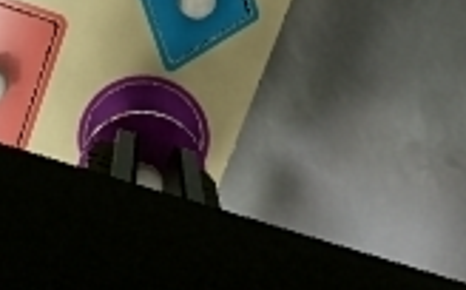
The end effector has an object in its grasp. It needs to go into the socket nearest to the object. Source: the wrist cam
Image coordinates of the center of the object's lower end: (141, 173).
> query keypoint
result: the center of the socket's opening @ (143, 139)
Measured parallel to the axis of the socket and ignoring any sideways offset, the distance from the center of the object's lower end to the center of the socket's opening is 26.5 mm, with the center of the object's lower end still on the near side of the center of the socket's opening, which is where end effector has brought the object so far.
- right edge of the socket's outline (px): (202, 139)
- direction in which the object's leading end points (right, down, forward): [-0.04, -0.08, 1.00]
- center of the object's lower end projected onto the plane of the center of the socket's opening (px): (141, 144)
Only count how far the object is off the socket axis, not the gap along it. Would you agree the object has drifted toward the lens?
No
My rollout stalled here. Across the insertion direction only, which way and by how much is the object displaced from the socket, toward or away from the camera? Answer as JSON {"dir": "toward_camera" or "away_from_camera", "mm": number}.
{"dir": "away_from_camera", "mm": 2.0}
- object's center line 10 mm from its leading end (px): (142, 184)
